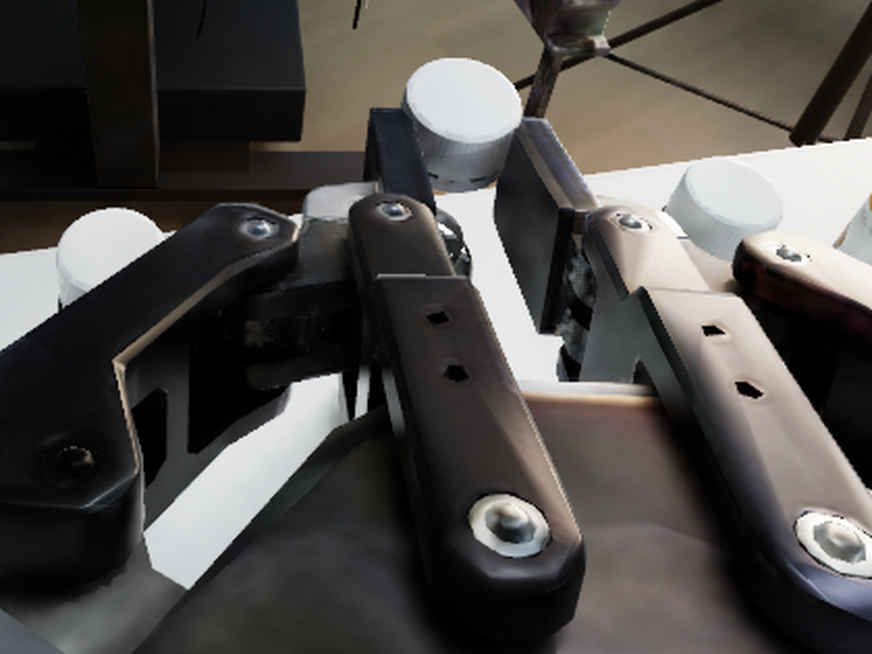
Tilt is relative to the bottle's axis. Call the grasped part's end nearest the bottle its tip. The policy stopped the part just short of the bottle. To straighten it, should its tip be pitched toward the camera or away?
Its tip should be pitched toward the camera.
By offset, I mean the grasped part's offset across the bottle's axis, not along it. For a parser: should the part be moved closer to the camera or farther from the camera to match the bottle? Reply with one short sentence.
It should be moved farther from the camera.
